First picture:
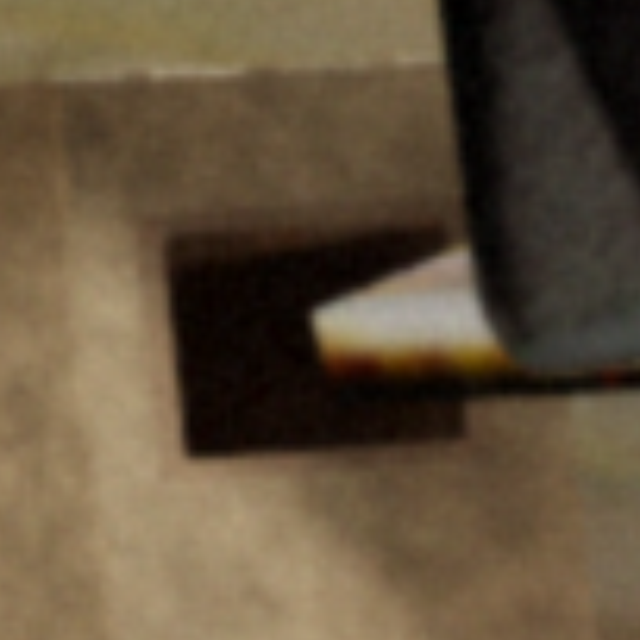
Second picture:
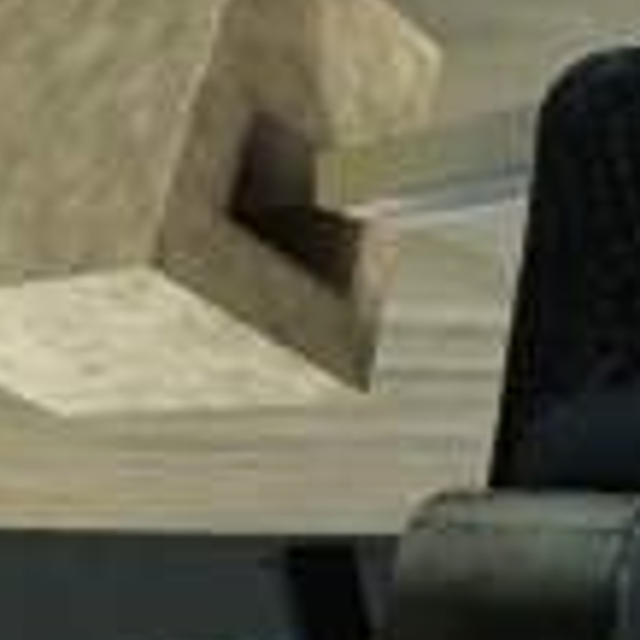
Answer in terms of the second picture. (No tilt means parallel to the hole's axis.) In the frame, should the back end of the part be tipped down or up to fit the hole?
down

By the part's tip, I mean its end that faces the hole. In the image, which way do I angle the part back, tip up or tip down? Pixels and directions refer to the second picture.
Tip up

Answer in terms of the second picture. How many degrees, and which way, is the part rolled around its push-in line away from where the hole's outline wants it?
16° counterclockwise.

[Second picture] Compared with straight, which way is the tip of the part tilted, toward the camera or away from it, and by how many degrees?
Toward the camera, 3°

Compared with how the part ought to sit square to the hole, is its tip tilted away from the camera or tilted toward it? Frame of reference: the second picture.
Toward it
